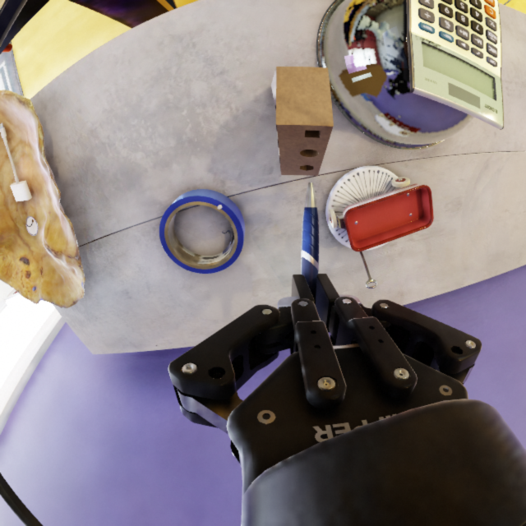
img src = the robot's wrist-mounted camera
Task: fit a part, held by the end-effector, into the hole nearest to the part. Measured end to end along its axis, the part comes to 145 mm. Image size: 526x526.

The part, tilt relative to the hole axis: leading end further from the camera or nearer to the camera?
nearer
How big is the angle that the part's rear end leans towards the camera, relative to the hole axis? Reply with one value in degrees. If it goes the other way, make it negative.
-12
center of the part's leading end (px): (310, 182)
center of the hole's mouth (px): (309, 153)
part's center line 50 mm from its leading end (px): (310, 261)
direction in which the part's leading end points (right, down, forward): [-0.01, -0.98, -0.20]
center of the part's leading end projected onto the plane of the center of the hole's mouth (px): (310, 150)
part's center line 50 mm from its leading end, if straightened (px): (310, 263)
